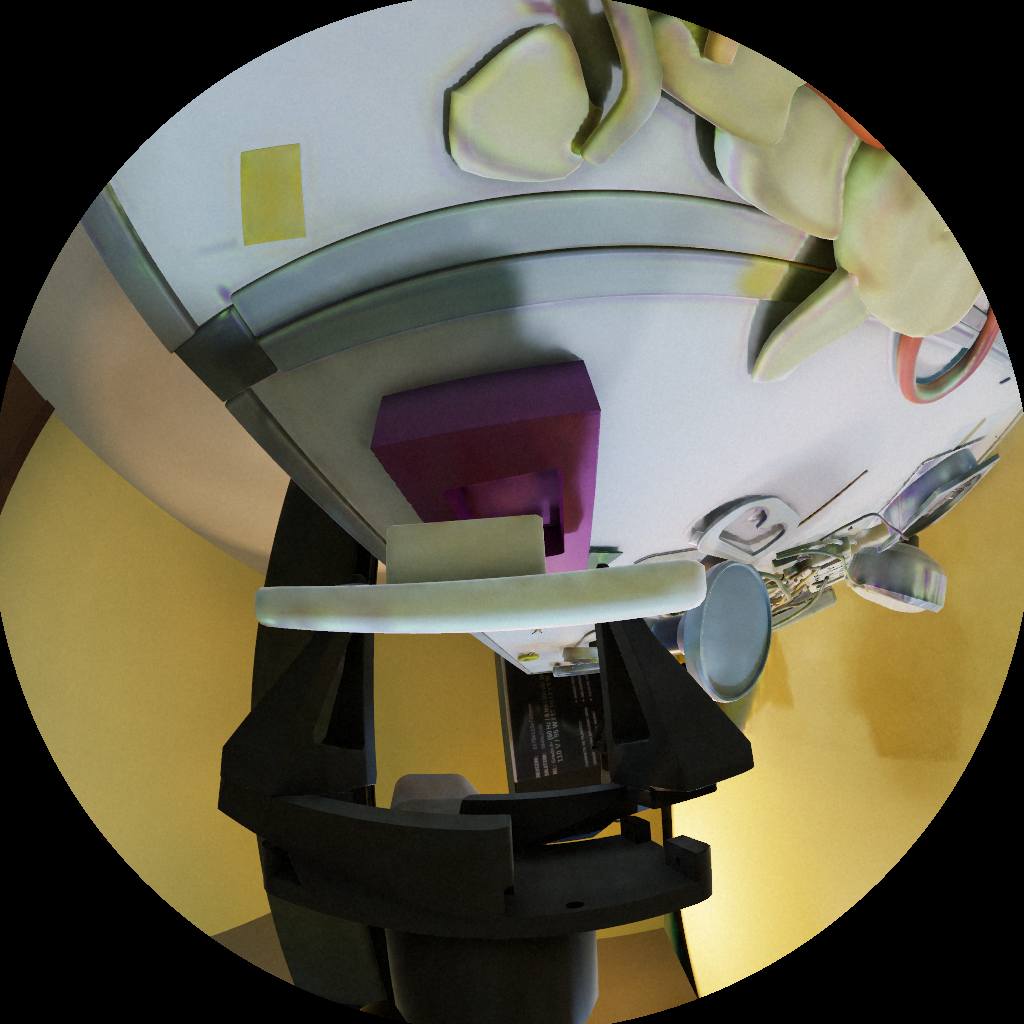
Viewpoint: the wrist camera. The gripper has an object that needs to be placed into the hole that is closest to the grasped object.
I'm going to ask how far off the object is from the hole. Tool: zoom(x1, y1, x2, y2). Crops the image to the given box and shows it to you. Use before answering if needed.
zoom(200, 270, 720, 790)
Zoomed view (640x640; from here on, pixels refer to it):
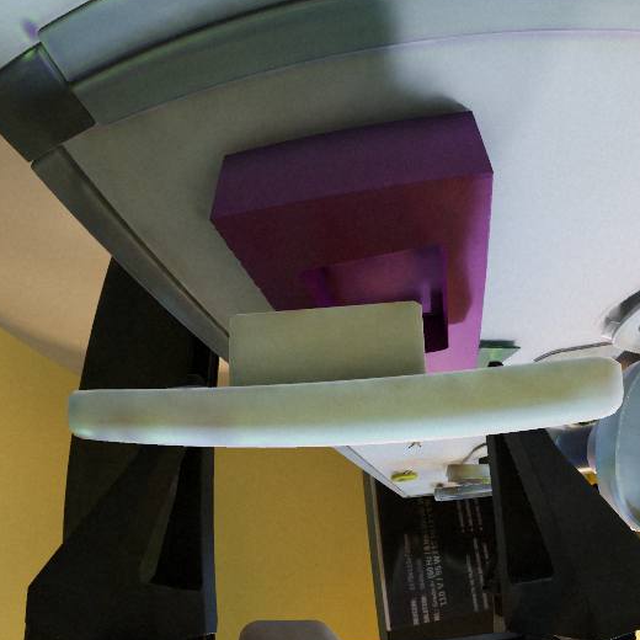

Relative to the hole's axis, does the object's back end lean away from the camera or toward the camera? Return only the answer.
Away

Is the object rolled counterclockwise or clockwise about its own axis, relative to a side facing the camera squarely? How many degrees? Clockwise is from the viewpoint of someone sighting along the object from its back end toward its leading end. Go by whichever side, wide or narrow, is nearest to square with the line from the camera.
Counterclockwise, 6°

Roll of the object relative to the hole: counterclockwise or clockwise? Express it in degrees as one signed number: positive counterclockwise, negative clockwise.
-7

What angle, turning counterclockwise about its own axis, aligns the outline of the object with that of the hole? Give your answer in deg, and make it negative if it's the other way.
7

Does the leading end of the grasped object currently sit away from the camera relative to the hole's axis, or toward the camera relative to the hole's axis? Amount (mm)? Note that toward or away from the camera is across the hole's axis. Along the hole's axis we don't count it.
Toward, 20.6 mm

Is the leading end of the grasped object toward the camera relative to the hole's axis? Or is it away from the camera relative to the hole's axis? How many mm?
Toward, 20.6 mm
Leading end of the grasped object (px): x=339, y=339
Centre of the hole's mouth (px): x=387, y=318
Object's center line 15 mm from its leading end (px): x=342, y=403
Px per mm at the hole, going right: 3.4
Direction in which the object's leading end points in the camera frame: [-0.06, -0.95, 0.31]
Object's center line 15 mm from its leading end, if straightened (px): x=341, y=400
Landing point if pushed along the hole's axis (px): x=337, y=282
